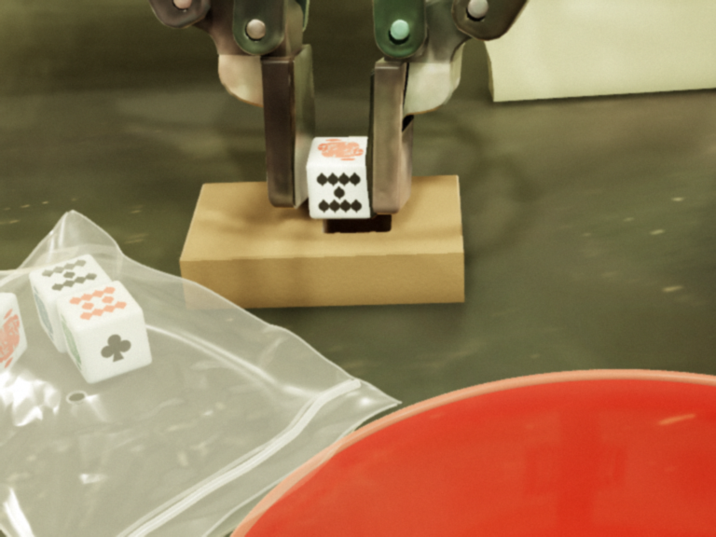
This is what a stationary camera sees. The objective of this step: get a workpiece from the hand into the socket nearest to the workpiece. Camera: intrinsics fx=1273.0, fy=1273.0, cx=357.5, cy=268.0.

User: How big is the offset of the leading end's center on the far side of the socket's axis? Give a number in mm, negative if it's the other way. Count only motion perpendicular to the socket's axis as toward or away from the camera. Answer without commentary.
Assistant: 5.1
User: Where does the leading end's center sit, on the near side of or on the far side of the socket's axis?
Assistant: far side
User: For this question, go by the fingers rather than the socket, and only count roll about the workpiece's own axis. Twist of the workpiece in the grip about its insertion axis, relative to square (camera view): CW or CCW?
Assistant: CCW
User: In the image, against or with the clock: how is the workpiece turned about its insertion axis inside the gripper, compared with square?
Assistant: against the clock
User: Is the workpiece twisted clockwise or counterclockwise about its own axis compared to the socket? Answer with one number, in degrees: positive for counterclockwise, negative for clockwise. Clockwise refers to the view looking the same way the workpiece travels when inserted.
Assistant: -3
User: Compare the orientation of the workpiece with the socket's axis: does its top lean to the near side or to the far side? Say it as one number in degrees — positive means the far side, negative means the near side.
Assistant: -1
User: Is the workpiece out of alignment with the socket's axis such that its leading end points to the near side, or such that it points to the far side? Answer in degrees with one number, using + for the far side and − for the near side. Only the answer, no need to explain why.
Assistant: 1
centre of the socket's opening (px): [357, 216]
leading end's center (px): [343, 204]
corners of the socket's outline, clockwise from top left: [325, 201], [392, 198], [391, 231], [321, 234]
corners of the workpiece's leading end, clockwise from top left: [316, 189], [376, 189], [372, 220], [309, 220]
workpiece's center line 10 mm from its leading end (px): [341, 170]
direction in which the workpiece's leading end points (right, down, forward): [0.06, 0.85, 0.53]
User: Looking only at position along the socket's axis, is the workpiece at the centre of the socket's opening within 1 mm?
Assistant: yes
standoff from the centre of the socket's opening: 0.8 mm
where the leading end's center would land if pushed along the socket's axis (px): [343, 207]
